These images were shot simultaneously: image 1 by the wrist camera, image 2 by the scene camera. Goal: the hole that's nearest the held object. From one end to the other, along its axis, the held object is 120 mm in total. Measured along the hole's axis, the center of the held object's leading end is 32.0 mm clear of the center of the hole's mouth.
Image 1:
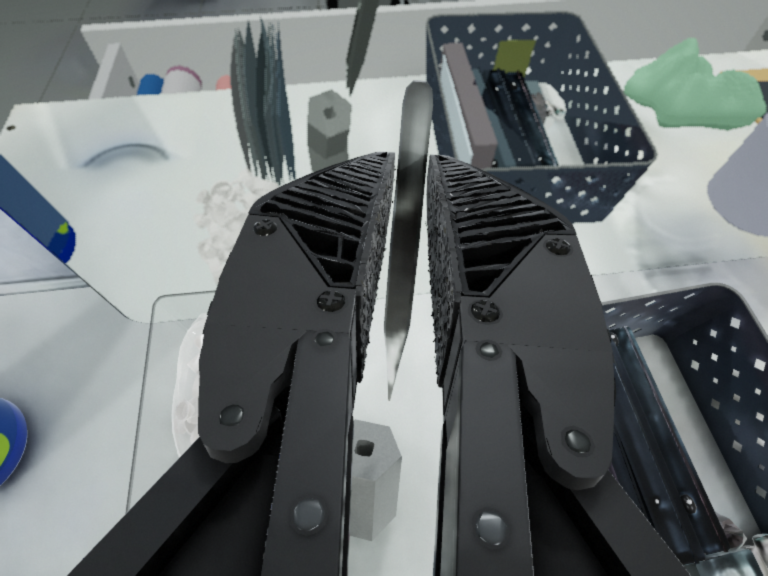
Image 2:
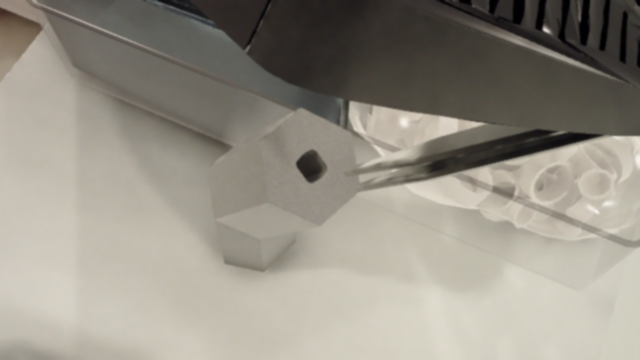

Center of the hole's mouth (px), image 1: (364, 447)
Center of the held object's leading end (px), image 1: (390, 395)
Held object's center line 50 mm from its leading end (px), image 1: (399, 294)
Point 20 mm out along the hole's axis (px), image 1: (365, 417)
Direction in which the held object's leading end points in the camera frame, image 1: [-0.06, 0.85, 0.53]
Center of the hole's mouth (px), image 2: (311, 166)
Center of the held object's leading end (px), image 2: (351, 180)
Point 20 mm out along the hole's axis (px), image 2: (344, 153)
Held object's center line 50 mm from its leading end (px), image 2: (479, 147)
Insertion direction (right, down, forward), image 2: [-0.44, 0.15, 0.89]
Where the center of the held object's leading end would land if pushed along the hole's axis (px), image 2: (297, 197)
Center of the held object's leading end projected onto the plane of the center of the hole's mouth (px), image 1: (386, 445)
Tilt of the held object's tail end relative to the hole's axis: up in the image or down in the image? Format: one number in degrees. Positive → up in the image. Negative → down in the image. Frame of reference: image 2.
-1
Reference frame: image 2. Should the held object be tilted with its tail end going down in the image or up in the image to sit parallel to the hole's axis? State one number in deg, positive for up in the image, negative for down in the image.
1
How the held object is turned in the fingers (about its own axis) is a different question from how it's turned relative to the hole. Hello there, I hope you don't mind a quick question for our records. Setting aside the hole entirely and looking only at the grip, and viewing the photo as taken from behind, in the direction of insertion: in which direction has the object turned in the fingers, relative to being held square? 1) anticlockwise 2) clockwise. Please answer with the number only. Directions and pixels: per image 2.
2
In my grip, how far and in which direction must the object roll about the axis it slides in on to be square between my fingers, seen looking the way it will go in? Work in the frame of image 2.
8° counterclockwise
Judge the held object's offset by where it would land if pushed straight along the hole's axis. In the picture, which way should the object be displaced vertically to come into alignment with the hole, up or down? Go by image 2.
Up
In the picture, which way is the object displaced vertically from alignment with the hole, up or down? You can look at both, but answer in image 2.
Down
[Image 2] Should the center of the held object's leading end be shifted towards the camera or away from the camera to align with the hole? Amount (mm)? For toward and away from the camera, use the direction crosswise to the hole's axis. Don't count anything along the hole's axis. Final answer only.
Away, 7.6 mm
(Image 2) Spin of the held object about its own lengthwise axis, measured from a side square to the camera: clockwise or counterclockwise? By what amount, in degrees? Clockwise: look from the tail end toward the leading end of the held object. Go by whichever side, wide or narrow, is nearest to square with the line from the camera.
Counterclockwise, 25°
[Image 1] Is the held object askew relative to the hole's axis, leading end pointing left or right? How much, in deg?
Left, 1°
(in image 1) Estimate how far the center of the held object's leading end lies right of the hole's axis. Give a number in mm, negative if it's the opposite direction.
10.1
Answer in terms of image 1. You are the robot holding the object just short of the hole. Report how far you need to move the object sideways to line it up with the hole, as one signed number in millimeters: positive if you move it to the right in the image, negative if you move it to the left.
-10.1 mm
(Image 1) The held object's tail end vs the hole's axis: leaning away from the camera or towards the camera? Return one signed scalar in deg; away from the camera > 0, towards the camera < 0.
1
